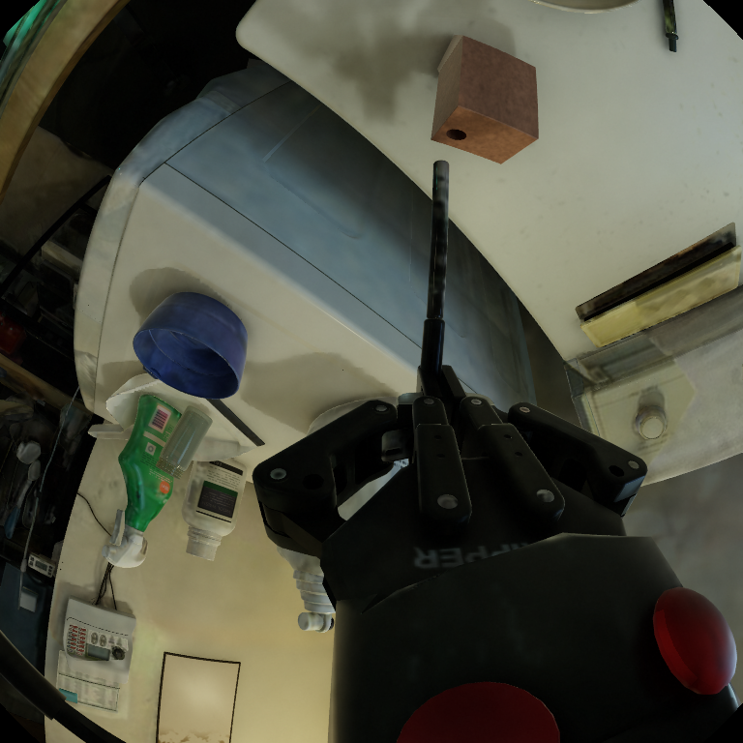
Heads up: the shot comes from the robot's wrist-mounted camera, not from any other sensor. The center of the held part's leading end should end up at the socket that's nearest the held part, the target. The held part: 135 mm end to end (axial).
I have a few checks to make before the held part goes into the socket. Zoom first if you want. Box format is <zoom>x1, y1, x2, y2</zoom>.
<zoom>390, 100, 510, 220</zoom>
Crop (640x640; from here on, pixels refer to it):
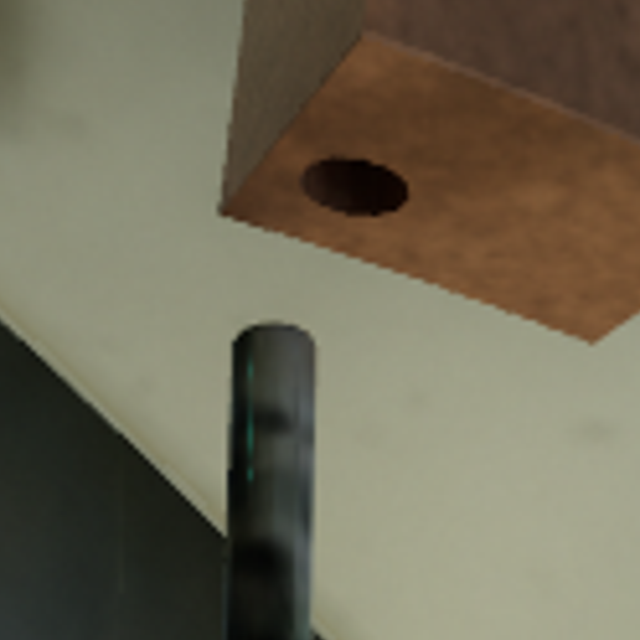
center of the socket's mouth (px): (354, 187)
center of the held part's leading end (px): (274, 335)
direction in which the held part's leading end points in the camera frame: [0.06, -0.99, -0.11]
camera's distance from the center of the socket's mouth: 19.7 cm
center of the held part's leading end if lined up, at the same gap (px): (339, 332)
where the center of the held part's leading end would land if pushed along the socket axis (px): (291, 192)
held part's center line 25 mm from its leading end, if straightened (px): (246, 558)
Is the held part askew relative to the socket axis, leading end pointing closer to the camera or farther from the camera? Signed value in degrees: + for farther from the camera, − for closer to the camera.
0
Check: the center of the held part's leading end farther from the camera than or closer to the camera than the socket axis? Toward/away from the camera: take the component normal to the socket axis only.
farther
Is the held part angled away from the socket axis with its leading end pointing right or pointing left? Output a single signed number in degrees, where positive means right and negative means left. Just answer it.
-5
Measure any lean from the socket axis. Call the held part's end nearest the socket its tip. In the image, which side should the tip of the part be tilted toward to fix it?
Right
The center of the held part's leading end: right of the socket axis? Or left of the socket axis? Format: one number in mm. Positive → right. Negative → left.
-6
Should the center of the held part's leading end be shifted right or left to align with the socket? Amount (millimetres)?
right, 6 mm
